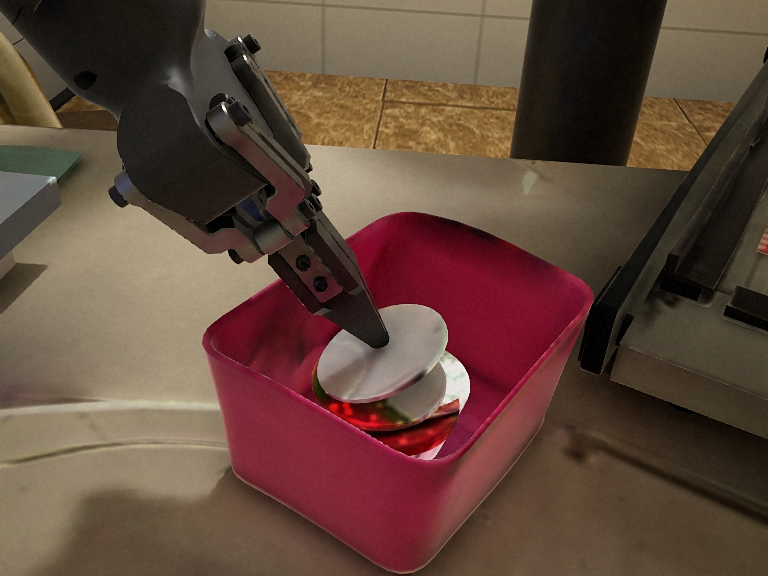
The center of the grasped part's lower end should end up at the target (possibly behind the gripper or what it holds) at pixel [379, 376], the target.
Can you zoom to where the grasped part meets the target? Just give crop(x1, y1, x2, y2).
crop(250, 260, 490, 500)
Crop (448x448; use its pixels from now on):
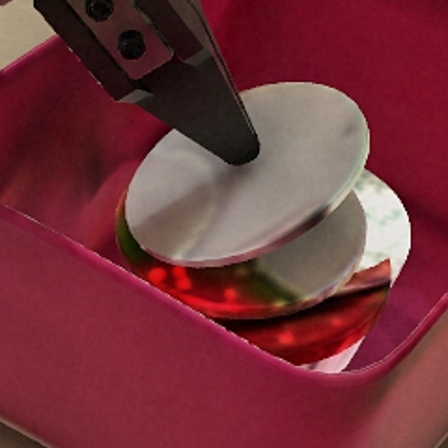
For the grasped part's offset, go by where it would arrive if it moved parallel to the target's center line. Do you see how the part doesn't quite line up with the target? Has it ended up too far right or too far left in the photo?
It's ended up too far right.
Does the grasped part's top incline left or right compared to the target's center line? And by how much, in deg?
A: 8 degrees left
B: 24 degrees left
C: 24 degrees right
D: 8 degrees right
B
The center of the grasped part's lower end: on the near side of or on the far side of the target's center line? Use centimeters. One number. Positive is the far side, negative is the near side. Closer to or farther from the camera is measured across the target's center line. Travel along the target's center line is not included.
-0.03
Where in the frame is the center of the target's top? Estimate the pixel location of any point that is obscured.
(241, 217)
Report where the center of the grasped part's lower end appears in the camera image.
(247, 173)
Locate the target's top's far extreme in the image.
(245, 139)
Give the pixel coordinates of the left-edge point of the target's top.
(114, 210)
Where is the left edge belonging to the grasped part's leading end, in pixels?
(129, 206)
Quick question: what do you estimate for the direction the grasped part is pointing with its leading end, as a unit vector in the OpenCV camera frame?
[0.36, 0.77, 0.52]
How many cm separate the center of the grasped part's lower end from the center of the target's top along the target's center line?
1.22 cm
